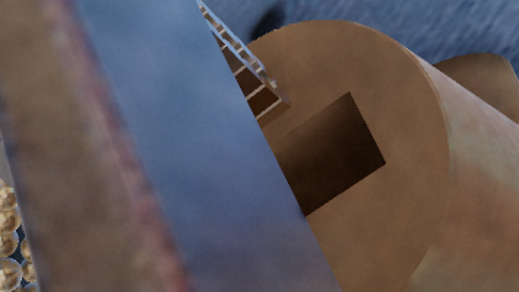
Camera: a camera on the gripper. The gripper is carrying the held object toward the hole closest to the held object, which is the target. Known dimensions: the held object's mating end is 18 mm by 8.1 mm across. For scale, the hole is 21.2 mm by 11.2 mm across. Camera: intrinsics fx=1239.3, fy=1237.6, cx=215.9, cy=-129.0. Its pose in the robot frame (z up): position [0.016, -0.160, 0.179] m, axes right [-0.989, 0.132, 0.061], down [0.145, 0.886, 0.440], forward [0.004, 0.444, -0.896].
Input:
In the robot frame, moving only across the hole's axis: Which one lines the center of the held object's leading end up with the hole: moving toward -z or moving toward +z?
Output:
-z

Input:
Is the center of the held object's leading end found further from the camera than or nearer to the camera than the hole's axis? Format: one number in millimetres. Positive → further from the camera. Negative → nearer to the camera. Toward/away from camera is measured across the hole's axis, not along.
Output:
-2.1

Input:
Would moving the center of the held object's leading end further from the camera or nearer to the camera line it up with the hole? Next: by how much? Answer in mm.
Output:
Further, 2.1 mm

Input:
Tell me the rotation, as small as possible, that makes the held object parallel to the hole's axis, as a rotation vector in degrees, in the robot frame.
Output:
[-14, -6, 4]

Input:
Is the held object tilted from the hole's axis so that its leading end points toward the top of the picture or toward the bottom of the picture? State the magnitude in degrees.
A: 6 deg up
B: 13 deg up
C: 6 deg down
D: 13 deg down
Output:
D

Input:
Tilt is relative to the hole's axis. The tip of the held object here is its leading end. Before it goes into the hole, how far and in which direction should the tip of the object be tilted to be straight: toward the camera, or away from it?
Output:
9° away from the camera

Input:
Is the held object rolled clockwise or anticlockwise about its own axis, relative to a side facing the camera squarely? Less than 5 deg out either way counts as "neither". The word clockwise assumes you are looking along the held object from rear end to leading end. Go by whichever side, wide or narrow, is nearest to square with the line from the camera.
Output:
Clockwise

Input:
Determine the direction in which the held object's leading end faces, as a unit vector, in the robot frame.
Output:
[-0.44, 0.87, -0.22]

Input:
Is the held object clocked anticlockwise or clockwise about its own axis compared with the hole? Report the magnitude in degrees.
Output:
Anticlockwise, 7 deg

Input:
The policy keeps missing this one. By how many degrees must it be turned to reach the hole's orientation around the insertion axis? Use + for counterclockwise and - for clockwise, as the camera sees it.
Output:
-7°

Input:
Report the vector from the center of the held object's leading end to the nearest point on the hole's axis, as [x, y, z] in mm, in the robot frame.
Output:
[1.1, -0.5, -1.9]
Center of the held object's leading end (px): (228, 144)
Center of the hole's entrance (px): (302, 170)
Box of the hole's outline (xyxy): [224, 90, 386, 250]
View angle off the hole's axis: 31 deg
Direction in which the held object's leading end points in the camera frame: [0.54, 0.61, 0.58]
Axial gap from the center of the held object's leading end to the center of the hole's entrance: 21.2 mm
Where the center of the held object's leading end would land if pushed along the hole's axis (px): (313, 181)
